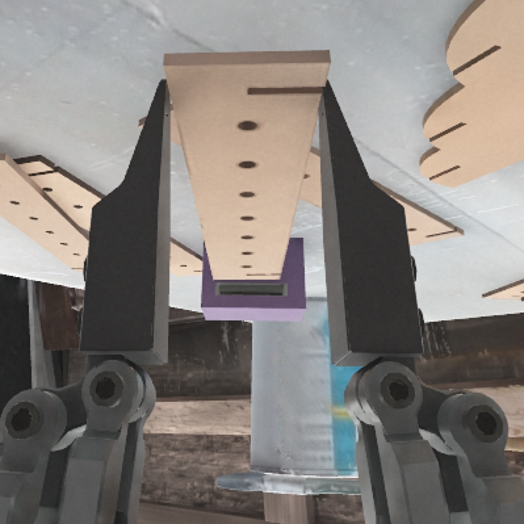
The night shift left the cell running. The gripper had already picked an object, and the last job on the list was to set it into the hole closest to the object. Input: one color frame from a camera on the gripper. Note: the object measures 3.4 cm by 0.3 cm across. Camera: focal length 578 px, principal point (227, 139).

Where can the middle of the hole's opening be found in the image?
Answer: (251, 289)
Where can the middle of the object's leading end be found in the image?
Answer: (246, 276)
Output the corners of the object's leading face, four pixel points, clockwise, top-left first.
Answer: (213, 274), (279, 273), (279, 279), (213, 279)
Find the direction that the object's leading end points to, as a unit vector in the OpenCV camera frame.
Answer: [0.03, 0.44, 0.90]
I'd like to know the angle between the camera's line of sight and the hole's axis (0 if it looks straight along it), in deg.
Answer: 12
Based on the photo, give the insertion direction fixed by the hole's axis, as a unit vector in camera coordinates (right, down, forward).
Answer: [0.04, 0.45, 0.89]
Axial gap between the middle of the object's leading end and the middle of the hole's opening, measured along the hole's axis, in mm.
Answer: Hard to tell when looking along the axis: probably 9 to 43 mm. A side view would help.
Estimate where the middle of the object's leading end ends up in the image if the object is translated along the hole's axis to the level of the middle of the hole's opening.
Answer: (246, 290)
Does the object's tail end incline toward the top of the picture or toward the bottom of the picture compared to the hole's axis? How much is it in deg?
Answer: 1 degree down
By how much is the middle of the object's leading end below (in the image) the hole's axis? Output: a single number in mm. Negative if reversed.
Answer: 0.4
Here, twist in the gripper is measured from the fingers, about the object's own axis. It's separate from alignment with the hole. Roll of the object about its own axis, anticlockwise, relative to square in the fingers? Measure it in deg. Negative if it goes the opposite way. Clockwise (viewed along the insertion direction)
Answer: 1
